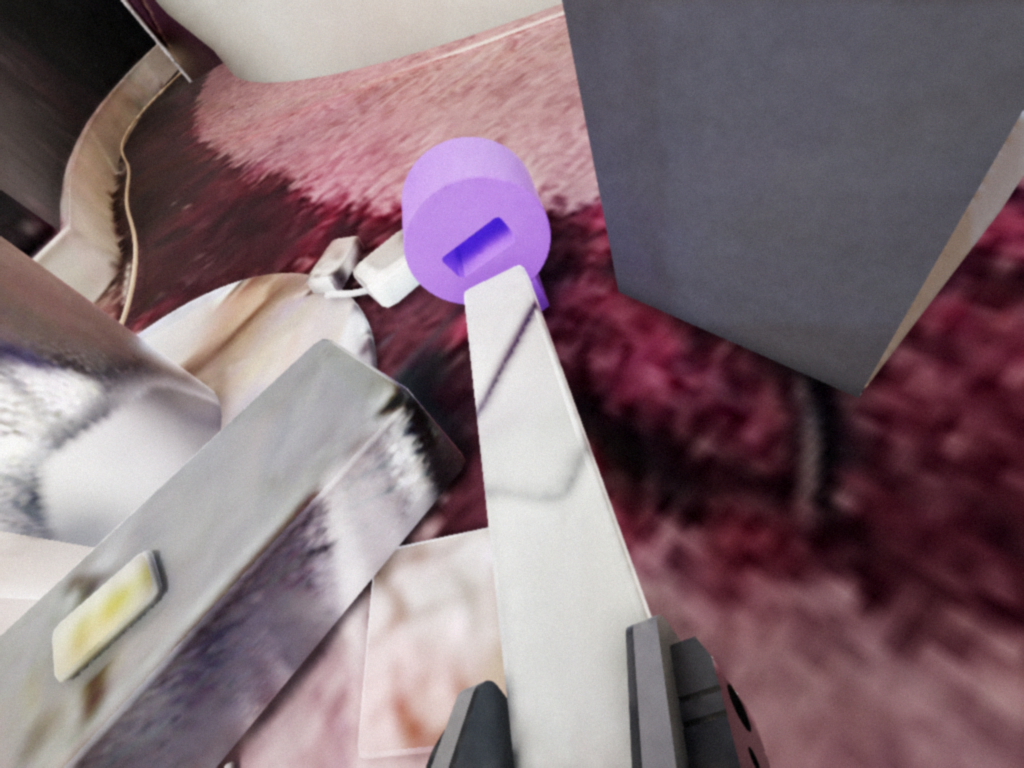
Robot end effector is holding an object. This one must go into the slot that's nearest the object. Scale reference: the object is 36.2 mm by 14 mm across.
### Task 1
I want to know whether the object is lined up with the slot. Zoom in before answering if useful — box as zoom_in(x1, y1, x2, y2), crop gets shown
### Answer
zoom_in(280, 160, 700, 580)
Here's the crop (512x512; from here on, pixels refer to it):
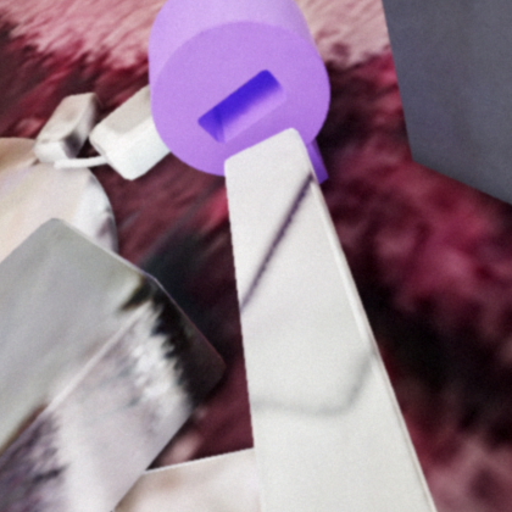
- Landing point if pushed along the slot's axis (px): (256, 120)
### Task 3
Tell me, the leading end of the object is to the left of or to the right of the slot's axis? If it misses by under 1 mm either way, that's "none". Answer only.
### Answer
Right
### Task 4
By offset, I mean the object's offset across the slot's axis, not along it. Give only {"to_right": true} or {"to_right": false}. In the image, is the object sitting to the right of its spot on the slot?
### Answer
{"to_right": true}
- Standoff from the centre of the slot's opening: 25.4 mm
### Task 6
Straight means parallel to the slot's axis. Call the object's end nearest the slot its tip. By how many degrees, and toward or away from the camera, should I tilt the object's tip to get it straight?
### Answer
12 degrees, toward the camera.
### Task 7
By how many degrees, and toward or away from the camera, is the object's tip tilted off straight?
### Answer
12 degrees, away from the camera.
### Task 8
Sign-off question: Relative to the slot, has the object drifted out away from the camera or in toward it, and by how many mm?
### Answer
Out away from the camera, 7.7 mm
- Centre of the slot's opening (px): (242, 109)
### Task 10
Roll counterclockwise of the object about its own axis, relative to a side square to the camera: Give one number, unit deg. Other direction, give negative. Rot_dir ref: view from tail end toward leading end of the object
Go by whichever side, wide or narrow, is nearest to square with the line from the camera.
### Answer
14
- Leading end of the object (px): (264, 154)
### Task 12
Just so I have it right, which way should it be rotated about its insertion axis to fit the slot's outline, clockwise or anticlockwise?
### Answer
Anticlockwise
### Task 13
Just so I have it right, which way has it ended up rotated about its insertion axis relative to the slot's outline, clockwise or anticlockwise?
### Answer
Clockwise
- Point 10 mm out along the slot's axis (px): (245, 121)
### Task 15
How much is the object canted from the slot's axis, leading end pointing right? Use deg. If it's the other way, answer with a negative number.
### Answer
0
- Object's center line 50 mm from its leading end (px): (278, 216)
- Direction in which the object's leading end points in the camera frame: [-0.14, -0.64, 0.75]
